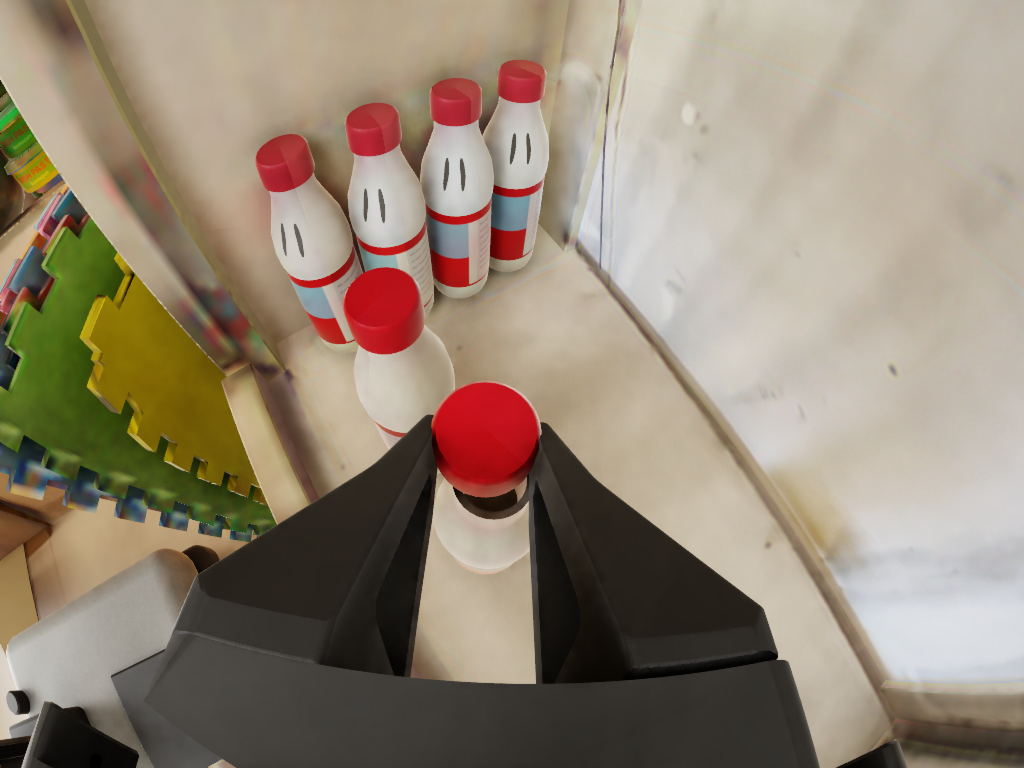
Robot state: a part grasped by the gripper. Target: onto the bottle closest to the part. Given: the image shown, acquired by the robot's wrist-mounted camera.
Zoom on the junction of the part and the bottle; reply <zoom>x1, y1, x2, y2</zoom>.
<zoom>380, 380, 570, 570</zoom>
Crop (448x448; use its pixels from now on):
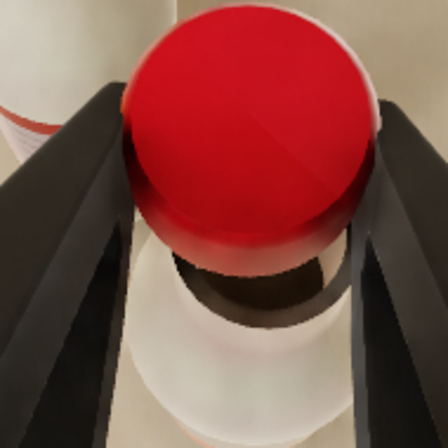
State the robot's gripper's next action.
Shift the part 2.4 mm to the right and 6.4 mm toward the bottom of the picture. Then guide it straight on.
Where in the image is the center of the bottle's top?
x=267, y=232
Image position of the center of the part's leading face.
x=247, y=159
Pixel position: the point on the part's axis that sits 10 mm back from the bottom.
x=249, y=130
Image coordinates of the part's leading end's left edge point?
x=126, y=155
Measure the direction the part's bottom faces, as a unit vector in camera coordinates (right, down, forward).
[-0.08, 0.40, 0.91]
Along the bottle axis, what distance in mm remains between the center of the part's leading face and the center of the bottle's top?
Hard to tell when looking along the axis: roughly 0 to 12 mm. A look from the side would settle it.
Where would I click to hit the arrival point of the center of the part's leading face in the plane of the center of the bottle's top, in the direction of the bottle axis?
x=246, y=176
